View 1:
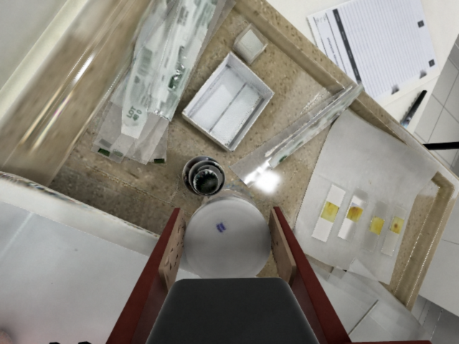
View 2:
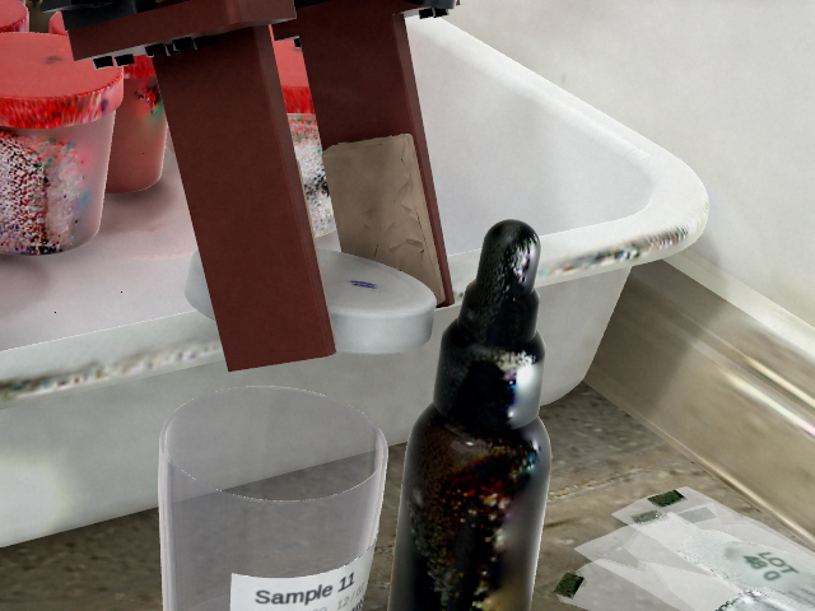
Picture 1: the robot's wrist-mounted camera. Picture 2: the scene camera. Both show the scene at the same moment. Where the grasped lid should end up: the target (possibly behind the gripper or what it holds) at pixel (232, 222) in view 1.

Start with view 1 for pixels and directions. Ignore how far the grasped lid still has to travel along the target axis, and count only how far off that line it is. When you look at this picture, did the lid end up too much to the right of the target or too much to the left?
left

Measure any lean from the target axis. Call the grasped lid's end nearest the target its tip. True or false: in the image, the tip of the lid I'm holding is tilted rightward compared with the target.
True

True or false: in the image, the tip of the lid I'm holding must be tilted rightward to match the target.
False

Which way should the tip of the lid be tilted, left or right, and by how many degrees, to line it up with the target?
Left, 13 degrees
